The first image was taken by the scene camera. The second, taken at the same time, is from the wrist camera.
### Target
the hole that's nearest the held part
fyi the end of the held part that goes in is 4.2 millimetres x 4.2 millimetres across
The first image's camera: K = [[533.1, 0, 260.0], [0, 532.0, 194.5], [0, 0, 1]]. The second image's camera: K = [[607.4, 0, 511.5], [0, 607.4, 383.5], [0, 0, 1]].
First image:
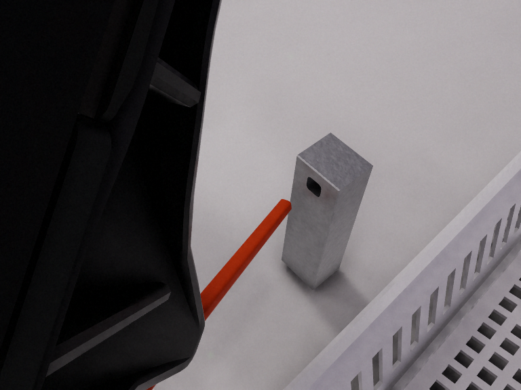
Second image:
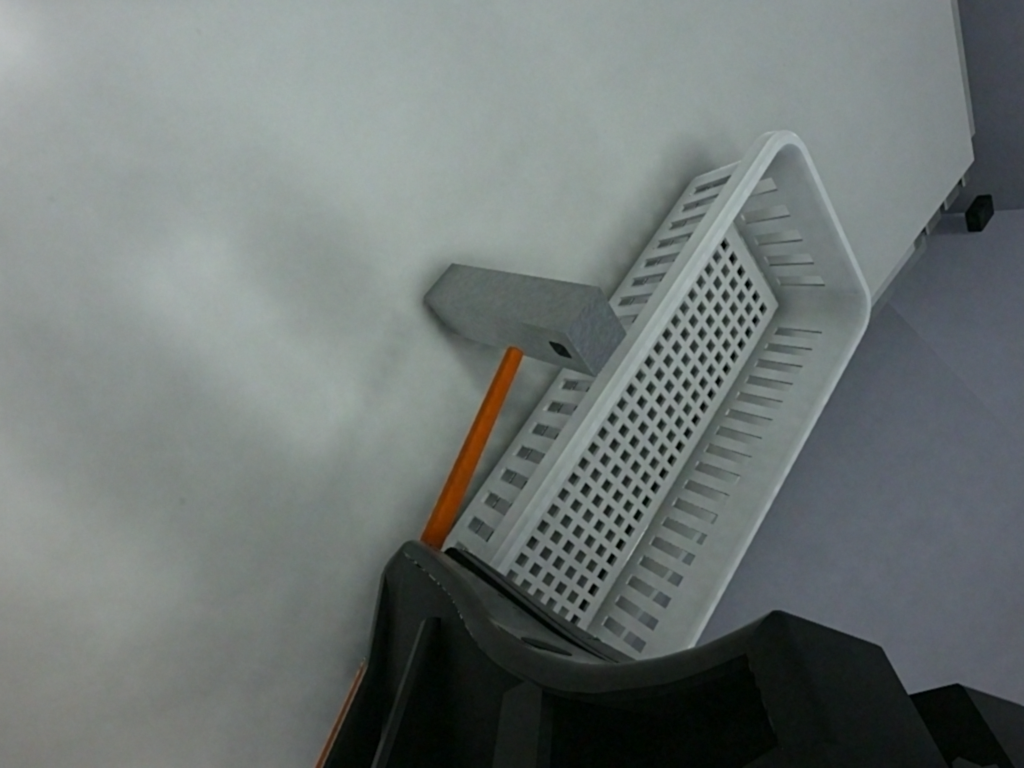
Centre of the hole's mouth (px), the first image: (313, 187)
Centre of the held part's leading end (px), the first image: (286, 203)
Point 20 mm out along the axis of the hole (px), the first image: (266, 220)
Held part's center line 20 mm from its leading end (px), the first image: (253, 244)
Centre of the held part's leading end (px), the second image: (516, 349)
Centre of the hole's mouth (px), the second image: (560, 349)
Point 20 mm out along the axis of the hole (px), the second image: (515, 409)
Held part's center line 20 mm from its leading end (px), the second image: (485, 418)
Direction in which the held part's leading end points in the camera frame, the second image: [0.40, -0.91, 0.13]
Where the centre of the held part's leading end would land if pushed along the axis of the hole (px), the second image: (529, 332)
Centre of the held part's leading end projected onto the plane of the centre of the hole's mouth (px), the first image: (300, 193)
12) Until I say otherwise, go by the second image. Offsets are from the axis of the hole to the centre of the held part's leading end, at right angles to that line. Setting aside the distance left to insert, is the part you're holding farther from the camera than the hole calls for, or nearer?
Farther
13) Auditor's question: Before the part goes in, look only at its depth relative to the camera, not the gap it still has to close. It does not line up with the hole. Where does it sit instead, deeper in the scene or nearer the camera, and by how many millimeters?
Deeper in the scene, 3.3 mm
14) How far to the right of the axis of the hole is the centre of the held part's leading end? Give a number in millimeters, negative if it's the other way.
-9.3
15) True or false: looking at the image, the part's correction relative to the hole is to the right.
True
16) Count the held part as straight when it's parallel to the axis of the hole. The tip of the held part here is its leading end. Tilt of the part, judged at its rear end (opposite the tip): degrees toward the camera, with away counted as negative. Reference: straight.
-8°
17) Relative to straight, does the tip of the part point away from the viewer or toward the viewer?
toward
